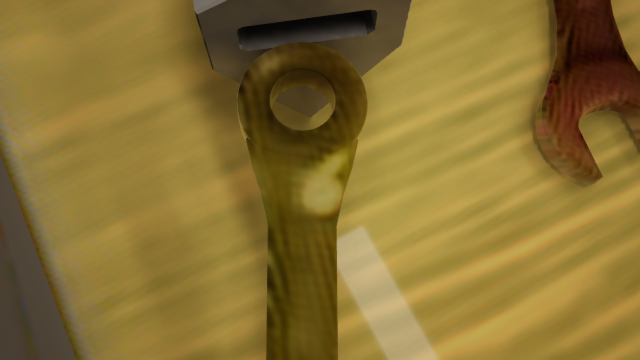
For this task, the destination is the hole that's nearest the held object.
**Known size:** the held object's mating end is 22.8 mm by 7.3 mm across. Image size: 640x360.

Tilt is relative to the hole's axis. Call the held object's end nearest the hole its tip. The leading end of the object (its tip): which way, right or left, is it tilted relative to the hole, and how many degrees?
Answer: Right, 8°
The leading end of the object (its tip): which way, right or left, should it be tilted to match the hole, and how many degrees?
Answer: Left, 8°
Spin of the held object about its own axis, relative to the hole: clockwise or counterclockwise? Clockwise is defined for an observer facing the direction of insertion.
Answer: Clockwise
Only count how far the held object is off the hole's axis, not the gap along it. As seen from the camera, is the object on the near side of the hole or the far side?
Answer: far
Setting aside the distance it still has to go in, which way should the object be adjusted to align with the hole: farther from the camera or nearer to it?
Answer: Nearer
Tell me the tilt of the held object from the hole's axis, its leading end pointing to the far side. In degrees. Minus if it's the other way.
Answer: 0
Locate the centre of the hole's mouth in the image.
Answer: x=307, y=30
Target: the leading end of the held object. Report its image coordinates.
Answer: x=301, y=48
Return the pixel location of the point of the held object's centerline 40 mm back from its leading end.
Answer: x=303, y=267
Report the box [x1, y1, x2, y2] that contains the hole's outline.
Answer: [235, 8, 378, 52]
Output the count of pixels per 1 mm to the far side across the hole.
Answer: 2.8
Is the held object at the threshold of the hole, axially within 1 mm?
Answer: Yes
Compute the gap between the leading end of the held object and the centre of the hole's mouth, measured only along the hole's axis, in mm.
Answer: 0.3 mm
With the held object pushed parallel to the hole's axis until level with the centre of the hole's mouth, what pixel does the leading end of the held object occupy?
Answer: x=301, y=46
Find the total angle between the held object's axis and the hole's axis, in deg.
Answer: 8°
